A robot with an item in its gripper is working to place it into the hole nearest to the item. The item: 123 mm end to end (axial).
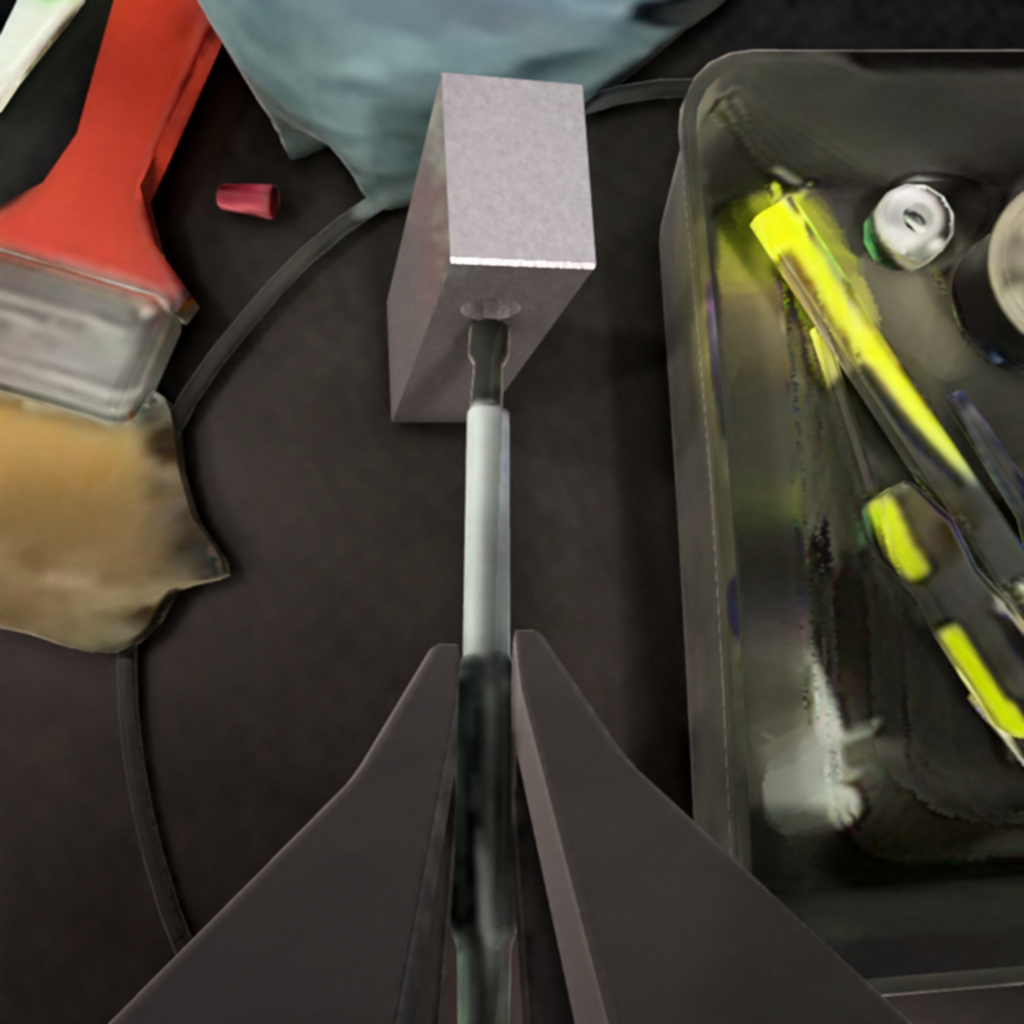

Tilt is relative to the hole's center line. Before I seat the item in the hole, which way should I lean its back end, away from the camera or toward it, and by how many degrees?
Away from the camera, by 11.8 degrees.
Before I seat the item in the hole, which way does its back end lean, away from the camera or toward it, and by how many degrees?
Toward the camera, by 11.8 degrees.
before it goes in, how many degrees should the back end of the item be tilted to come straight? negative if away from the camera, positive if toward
-11.8°
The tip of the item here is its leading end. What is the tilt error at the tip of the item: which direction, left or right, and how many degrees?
Right, 3.2°
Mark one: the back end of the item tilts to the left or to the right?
left
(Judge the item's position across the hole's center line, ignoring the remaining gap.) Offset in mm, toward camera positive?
-4.4 mm
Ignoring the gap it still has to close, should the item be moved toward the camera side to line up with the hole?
Yes
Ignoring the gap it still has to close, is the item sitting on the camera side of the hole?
No
